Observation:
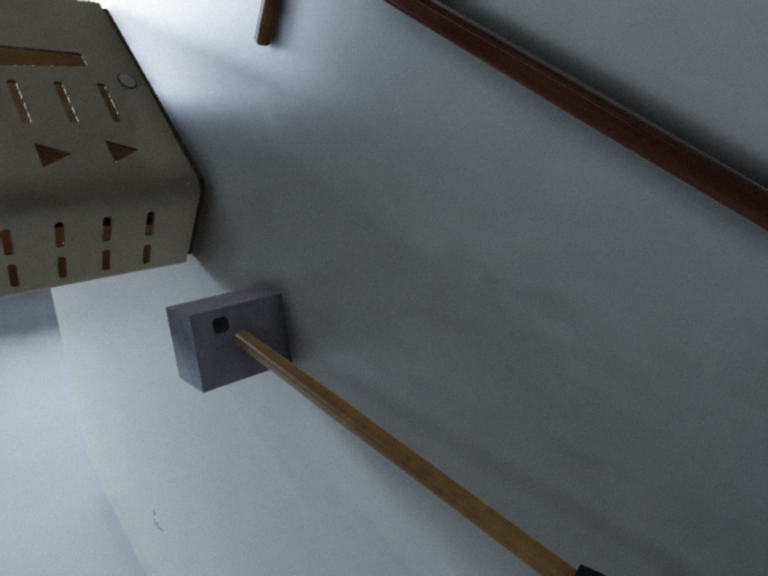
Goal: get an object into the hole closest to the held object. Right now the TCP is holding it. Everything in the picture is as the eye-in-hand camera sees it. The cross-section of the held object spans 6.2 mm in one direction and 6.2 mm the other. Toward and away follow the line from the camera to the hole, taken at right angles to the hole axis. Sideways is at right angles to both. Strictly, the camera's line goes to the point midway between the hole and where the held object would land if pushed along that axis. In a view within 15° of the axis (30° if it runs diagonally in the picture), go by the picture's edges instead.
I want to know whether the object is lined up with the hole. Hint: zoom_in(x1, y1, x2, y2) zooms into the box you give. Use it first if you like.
zoom_in(190, 280, 290, 380)
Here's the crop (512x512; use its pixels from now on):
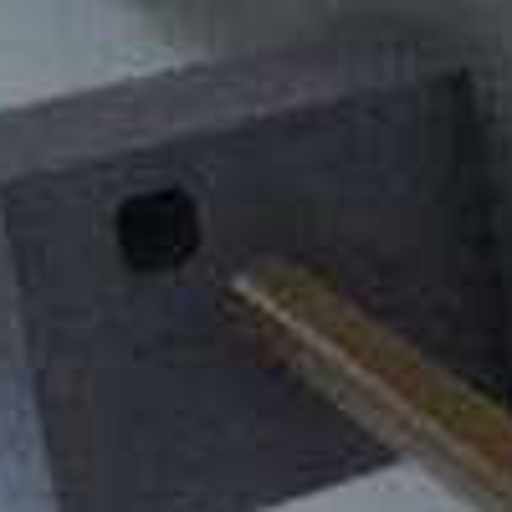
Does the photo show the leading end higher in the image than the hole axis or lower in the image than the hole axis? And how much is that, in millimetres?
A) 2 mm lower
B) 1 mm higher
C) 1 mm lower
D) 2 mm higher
A
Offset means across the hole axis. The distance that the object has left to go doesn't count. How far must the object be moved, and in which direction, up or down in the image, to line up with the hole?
2 mm up
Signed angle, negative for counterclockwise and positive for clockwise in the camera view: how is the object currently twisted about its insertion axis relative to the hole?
-8°
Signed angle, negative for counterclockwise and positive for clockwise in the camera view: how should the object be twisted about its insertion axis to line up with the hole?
8°
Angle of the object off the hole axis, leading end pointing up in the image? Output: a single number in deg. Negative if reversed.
7
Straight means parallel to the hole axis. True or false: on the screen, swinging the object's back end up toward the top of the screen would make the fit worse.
False
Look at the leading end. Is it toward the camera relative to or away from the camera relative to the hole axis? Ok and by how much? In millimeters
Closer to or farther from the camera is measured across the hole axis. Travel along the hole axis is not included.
6 mm away
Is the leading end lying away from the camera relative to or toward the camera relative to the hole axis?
away
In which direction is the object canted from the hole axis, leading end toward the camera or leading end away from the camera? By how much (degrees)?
2° away
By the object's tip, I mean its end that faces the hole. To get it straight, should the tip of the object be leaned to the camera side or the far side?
Lean it 2° to the camera side.
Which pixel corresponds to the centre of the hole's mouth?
(158, 231)
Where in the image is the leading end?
(262, 292)
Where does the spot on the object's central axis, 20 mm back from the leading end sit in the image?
(342, 352)
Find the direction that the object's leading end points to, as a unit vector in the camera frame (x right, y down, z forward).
[-0.56, -0.18, 0.81]
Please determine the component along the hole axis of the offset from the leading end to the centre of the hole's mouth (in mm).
12
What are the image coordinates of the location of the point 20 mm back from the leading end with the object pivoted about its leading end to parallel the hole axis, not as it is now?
(361, 330)
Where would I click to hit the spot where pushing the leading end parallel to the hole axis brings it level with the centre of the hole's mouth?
(206, 271)
